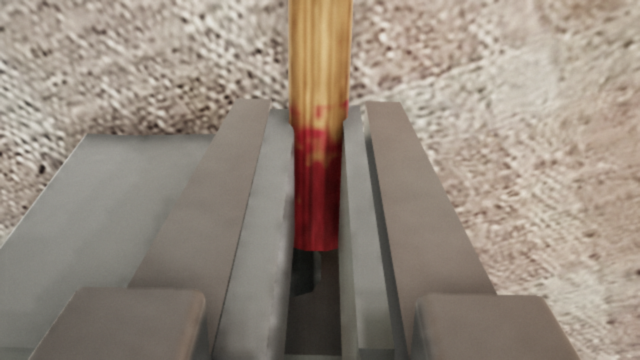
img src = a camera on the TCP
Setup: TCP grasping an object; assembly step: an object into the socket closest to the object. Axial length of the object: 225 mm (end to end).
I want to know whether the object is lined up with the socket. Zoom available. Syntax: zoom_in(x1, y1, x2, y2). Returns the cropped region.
zoom_in(200, 0, 530, 330)
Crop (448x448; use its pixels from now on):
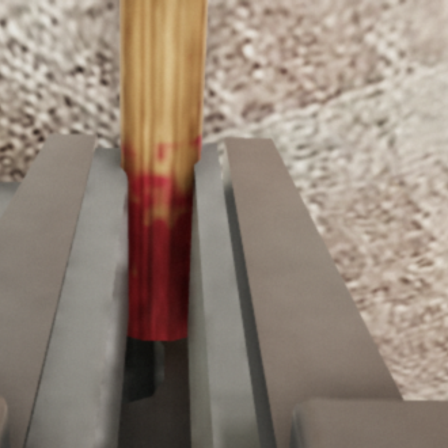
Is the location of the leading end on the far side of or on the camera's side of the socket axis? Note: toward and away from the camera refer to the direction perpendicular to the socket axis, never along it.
far side
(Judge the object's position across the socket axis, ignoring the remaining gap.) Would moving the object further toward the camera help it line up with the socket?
Yes
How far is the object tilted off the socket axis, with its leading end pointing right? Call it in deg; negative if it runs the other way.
-1
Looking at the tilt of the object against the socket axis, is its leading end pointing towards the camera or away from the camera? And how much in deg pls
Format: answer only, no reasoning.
away, 1 deg
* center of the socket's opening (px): (103, 361)
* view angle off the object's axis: 52 deg
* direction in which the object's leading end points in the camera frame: [-0.02, 0.84, 0.54]
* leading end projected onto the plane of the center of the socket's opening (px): (157, 350)
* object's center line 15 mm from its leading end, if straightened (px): (158, 180)
